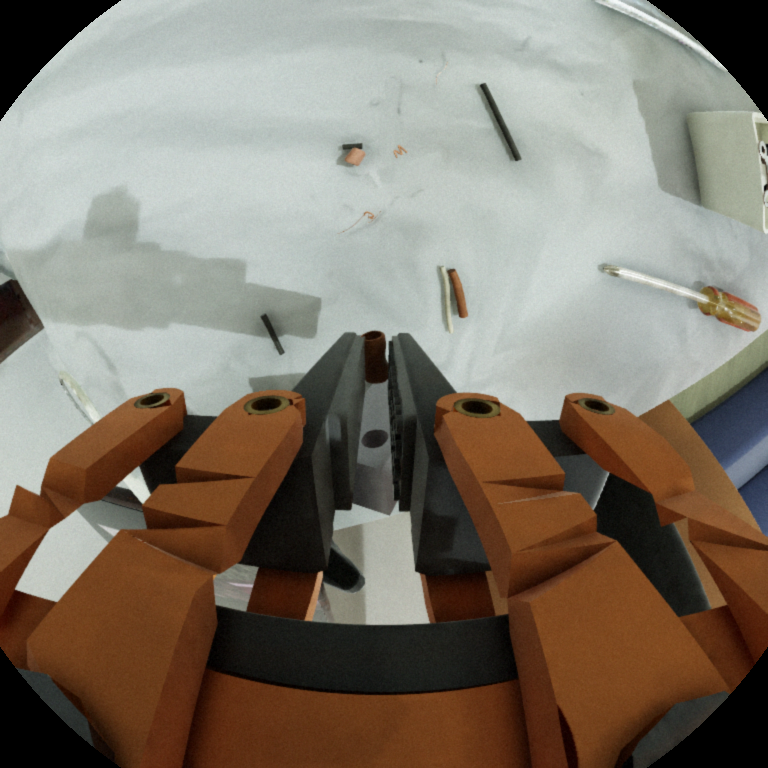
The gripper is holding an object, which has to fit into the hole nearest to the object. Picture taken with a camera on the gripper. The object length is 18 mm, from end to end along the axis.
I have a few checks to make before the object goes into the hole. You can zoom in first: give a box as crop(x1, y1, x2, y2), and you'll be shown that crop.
crop(320, 320, 480, 480)
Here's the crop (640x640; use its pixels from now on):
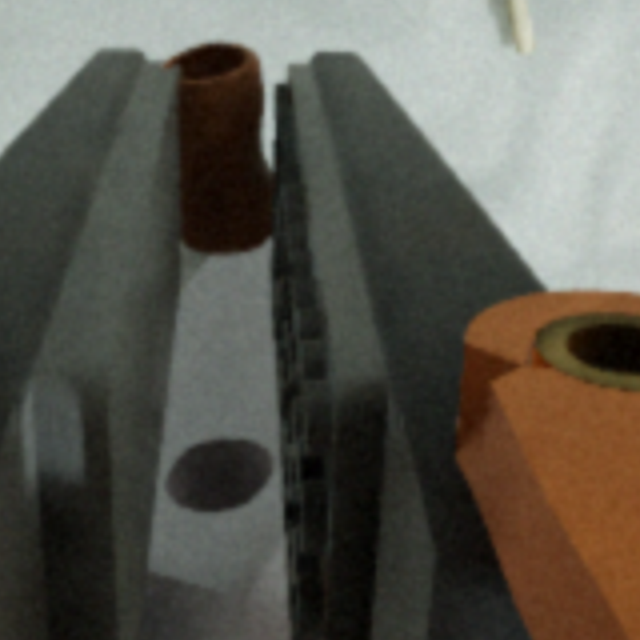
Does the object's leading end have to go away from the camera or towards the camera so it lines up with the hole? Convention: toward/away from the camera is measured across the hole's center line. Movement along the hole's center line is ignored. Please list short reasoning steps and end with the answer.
Leading end at (231, 235), hole at (220, 474)
Gap along the axis ≈ 24.9 mm
Pushed straight in, it lands at (261, 438)
Its miss has a component of 29.0 px away from the camera
Scale that way ≈ 6.91 px/mm
Offset = 29.0 / 6.91 = 4.2 mm
Answer: Towards
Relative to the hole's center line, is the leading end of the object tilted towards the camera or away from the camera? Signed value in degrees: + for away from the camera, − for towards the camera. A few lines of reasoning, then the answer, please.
Leading end at (231, 235)
10 mm back along its center line: (219, 139)
If it were straight, that would be at (217, 139)
The difference has a component of 0.8 px towards the camera
At about 5.81 px/mm, that's 0.8 / 5.81 = 0.1 mm
Its tail end leans asin(0.1 / 10) = 1° that way, so its leading end points away from the camera
Answer: 1
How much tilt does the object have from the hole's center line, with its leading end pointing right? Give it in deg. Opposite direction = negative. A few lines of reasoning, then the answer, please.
Leading end at (231, 235)
10 mm back along its center line: (219, 139)
If it were straight, that would be at (217, 139)
The difference has a component of 1.7 px right
At about 11.77 px/mm, that's 1.7 / 11.77 = 0.1 mm
Its tail end leans asin(0.1 / 10) = 1° that way, so its leading end points left
Answer: -1
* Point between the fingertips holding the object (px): (226, 181)
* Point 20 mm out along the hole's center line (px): (191, 315)
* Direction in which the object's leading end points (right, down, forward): [0.09, 0.81, 0.58]
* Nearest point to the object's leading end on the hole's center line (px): (184, 270)
